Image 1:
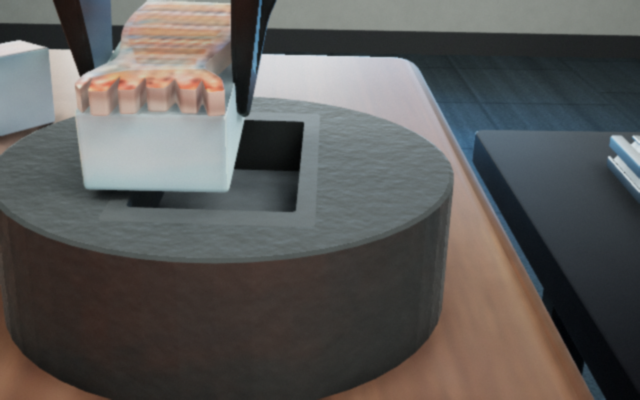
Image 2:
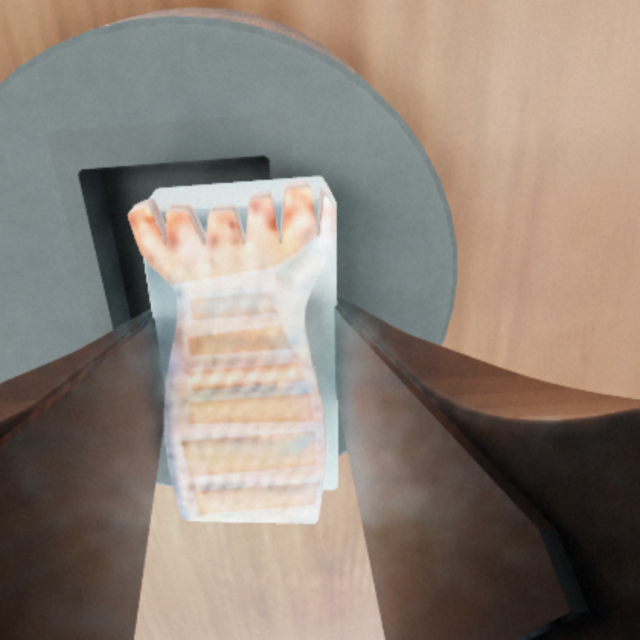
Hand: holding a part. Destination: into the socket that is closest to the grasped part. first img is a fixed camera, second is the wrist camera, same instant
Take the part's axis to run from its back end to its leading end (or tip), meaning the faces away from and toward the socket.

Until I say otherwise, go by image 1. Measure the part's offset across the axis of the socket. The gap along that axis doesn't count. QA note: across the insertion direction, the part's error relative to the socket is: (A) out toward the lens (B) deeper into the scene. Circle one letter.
B

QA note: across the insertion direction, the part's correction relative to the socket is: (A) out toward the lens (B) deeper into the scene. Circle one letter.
A

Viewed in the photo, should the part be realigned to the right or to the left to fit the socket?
Right

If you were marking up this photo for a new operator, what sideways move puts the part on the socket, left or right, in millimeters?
Right, 14 mm

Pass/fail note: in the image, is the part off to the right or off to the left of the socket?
Off to the left

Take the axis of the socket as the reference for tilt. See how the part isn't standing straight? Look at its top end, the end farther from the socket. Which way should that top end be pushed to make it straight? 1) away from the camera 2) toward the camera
1

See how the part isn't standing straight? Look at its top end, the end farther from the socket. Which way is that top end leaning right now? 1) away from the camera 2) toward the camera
2

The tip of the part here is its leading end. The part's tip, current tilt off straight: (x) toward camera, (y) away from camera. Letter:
y
